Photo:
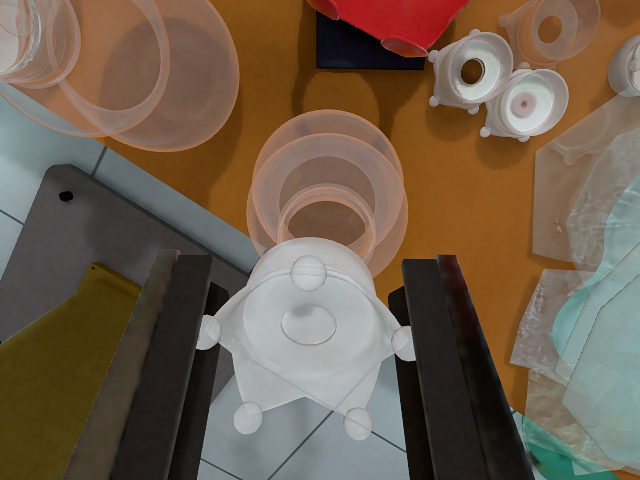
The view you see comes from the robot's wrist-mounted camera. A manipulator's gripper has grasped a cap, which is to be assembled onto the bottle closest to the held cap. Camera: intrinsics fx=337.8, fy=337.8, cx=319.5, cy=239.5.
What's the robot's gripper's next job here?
Swing the cap's back end 5 degrees towards the camera, pivoting on its leading end. Shift the cap 3.5 mm right and 7.6 mm towards the camera. Then slide it straight on.

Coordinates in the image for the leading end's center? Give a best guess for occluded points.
(311, 294)

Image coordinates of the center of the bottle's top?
(325, 242)

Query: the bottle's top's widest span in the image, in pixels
98 px

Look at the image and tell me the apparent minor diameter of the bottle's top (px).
90 px

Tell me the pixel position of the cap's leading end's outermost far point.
(308, 343)

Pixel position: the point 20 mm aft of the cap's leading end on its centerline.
(307, 338)

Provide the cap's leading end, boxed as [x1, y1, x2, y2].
[249, 236, 374, 343]

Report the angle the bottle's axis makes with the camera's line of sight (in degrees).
20 degrees

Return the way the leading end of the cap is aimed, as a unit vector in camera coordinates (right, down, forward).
[0.03, -0.41, 0.91]

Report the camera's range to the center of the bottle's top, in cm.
12.6 cm

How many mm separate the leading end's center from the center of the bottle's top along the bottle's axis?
26.4 mm

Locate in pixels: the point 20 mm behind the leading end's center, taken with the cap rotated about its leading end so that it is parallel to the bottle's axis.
(307, 332)

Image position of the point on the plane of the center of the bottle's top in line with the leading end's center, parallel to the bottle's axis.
(314, 260)
